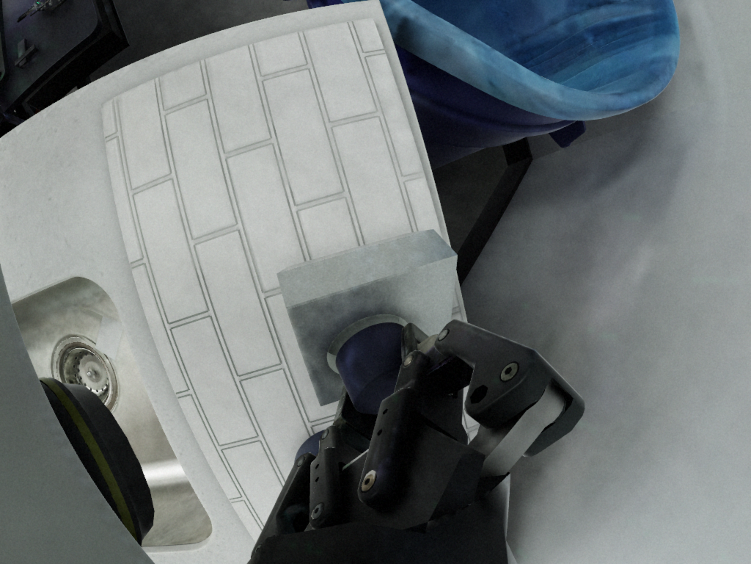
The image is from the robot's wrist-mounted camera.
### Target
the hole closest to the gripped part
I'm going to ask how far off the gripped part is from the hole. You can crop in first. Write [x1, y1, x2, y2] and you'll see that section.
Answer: [280, 260, 470, 450]
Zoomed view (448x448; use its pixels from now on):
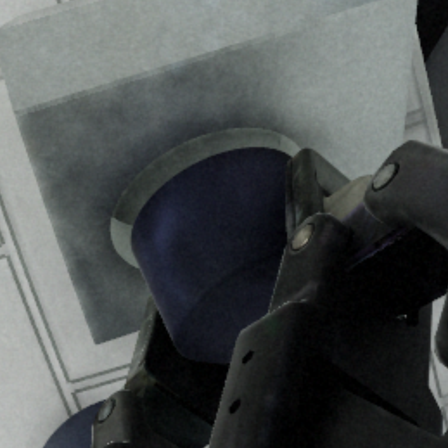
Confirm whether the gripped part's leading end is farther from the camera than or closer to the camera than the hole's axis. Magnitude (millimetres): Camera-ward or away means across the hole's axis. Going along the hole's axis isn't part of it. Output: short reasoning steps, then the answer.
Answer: Leading end at [217, 212], hole at [212, 206]
Gap along the axis ≈ 1.3 mm
Pushed straight in, it lands at [215, 208]
Its miss has a component of 2.9 px farther from the camera
Scale that way ≈ 2.66 px/mm
Offset = 2.9 / 2.66 = 1.1 mm
=> 1.1 mm farther
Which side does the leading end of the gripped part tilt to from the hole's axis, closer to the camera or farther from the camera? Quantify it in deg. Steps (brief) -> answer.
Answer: If it were straight, the gripped part would be seen about 53° from end-on
It's seen about 57° from end-on
Its rear end leans 57 - 53 = 4° farther from the camera, so its leading end points closer to the camera
=> 4 degrees closer
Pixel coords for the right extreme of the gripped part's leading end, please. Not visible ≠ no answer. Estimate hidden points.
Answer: [301, 168]
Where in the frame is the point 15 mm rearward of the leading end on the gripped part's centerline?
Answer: [245, 263]
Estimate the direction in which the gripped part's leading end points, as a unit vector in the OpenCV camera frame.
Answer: [-0.40, -0.62, 0.67]
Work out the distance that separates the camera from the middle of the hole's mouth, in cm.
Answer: 19.8 cm
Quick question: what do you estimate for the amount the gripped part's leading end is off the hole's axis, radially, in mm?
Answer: 1.3
